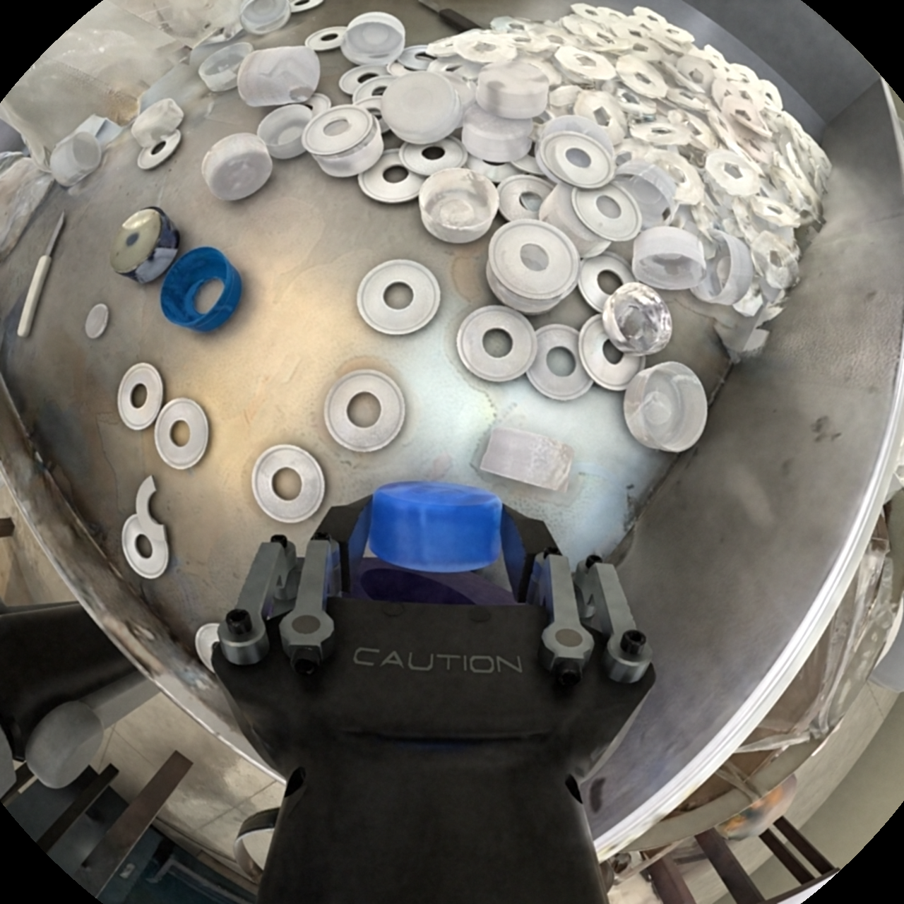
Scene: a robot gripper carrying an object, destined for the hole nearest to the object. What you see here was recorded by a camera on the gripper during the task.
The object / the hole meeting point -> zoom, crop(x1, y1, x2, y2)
crop(350, 490, 580, 720)
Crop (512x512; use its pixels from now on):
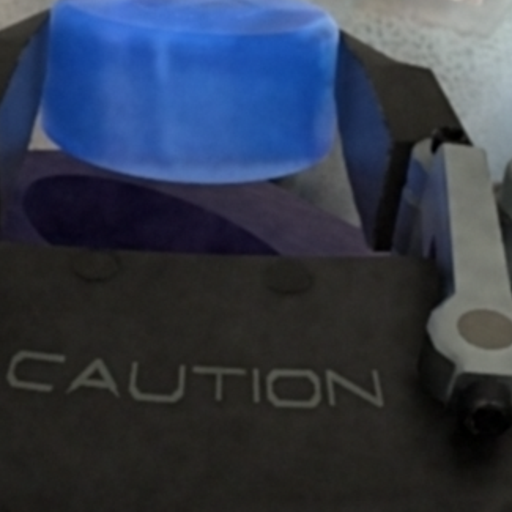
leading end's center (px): (186,126)
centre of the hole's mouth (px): (165,241)
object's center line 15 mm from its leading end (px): (192,54)
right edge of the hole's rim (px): (304,290)
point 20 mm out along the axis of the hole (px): (199,153)
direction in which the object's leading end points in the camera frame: [-0.08, 0.99, 0.09]
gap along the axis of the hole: 23.6 mm
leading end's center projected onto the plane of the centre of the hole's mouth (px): (147,230)
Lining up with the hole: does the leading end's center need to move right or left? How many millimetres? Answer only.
4.1 mm right
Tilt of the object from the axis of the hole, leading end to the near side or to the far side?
far side
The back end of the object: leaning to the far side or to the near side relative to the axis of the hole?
near side
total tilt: 17°
